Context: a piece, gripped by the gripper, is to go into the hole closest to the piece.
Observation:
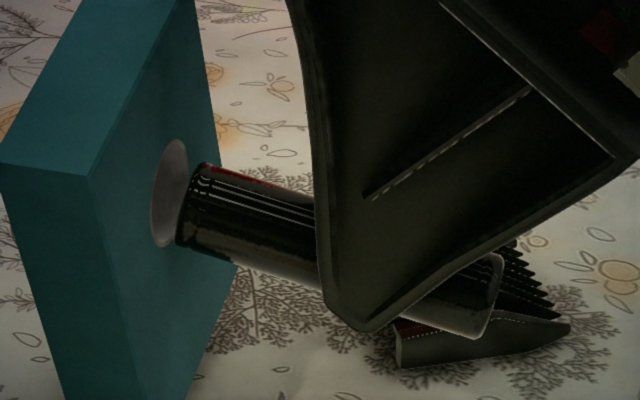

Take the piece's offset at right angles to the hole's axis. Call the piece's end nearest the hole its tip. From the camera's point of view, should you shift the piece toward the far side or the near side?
The near side
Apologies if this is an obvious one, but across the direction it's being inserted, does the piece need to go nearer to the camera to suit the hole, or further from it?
nearer
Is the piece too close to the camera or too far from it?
Too far
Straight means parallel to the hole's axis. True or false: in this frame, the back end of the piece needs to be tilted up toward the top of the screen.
True
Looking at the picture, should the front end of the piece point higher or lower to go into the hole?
lower
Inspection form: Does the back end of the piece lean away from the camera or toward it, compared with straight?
The back end leans 12.6° away from the camera.
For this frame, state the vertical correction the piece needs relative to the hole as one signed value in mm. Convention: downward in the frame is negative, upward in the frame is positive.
+1.3 mm
